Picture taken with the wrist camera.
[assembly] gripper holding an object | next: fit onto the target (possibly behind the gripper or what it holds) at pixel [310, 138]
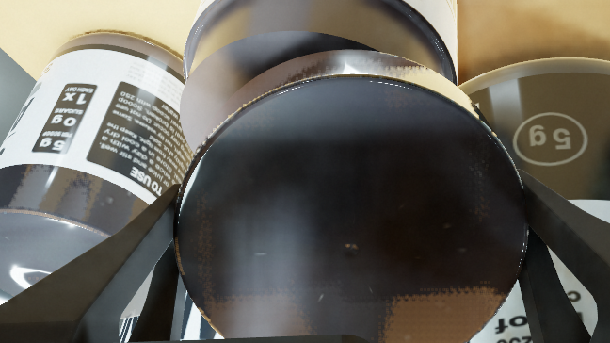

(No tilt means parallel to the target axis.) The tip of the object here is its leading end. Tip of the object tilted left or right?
Left
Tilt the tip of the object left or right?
Right
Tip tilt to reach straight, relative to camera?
26° toward the camera.
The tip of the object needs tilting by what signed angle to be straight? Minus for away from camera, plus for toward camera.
+26°
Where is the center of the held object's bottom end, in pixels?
[347, 206]
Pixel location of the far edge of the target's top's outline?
[301, 214]
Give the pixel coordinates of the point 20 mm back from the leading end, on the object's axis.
[350, 241]
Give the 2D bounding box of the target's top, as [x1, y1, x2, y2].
[178, 30, 444, 216]
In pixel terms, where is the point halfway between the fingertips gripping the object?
[347, 194]
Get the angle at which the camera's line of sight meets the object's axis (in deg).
28°
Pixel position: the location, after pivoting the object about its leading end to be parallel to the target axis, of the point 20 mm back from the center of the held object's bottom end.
[340, 264]
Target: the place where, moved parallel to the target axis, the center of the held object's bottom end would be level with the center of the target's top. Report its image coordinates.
[355, 142]
